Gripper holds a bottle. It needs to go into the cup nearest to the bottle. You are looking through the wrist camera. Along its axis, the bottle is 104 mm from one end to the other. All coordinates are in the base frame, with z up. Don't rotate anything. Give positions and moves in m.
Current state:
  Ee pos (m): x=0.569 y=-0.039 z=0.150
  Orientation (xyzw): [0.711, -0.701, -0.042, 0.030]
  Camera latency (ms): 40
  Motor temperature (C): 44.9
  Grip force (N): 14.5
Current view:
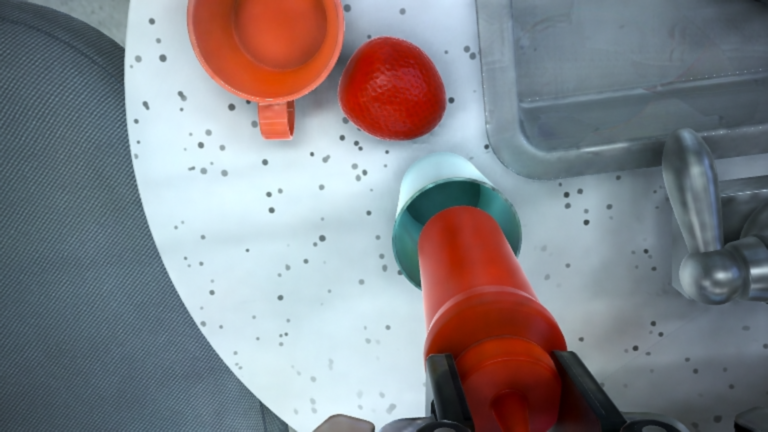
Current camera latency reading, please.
40 ms
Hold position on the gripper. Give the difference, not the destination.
x=0.000 y=0.000 z=0.000
